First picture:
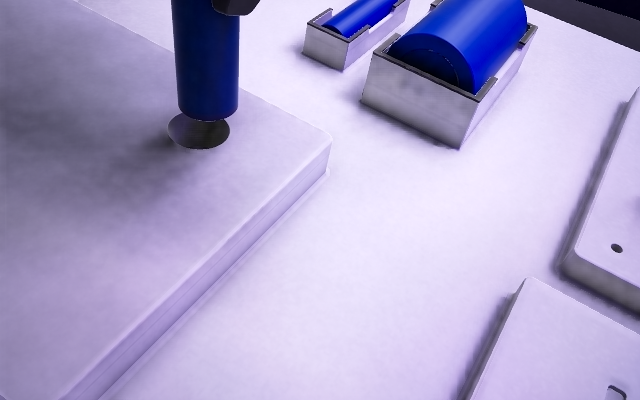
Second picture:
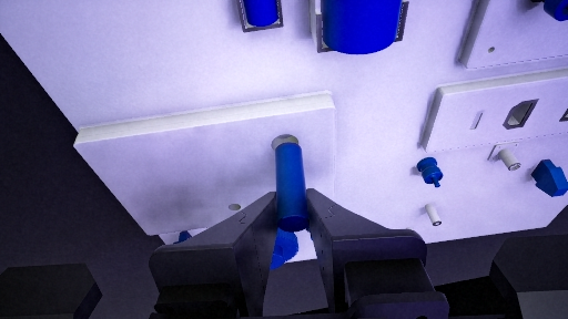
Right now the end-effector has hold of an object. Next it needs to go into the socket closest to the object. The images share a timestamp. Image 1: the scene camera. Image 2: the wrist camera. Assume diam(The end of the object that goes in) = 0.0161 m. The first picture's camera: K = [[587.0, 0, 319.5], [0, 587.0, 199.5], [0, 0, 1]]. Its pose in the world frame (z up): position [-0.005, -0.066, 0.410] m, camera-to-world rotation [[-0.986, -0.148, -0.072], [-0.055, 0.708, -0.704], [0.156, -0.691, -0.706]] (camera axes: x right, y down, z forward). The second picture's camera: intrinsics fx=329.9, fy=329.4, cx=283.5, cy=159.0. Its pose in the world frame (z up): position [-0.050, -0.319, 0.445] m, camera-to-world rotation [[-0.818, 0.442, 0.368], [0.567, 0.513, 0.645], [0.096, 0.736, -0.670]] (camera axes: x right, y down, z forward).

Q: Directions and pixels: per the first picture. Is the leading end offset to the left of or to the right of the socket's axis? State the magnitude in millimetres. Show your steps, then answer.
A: Leading end at (208, 104), socket at (198, 128)
Gap along the axis ≈ 7.9 mm
Pushed straight in, it lands at (207, 127)
Its miss has a component of 8.9 px to the right
Scale that way ≈ 3.65 px/mm
Offset = 8.9 / 3.65 = 2.4 mm
=> 2.4 mm right

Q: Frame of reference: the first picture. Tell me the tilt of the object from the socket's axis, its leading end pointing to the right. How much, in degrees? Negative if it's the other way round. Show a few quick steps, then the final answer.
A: Leading end at (208, 104)
20 mm back along its center line: (206, 37)
If it were straight, that would be at (210, 39)
The difference has a component of 3.6 px to the left
At about 4.13 px/mm, that's 3.6 / 4.13 = 0.9 mm
Its rear end leans asin(0.9 / 20) = 3° that way, so its leading end points to the right
=> +3

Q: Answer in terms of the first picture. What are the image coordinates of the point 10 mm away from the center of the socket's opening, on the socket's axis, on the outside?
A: (199, 99)

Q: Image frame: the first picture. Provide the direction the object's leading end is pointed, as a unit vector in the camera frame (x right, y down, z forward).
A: [-0.11, 0.72, 0.69]

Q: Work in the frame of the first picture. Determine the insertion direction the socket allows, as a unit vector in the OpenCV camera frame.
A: [-0.16, 0.69, 0.71]

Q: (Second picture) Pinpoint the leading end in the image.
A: (288, 151)

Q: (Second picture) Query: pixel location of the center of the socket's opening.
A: (285, 144)

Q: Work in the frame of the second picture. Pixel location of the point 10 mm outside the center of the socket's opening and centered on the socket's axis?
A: (286, 156)

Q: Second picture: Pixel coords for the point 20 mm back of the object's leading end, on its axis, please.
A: (290, 177)

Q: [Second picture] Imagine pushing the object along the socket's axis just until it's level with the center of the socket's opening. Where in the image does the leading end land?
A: (286, 141)
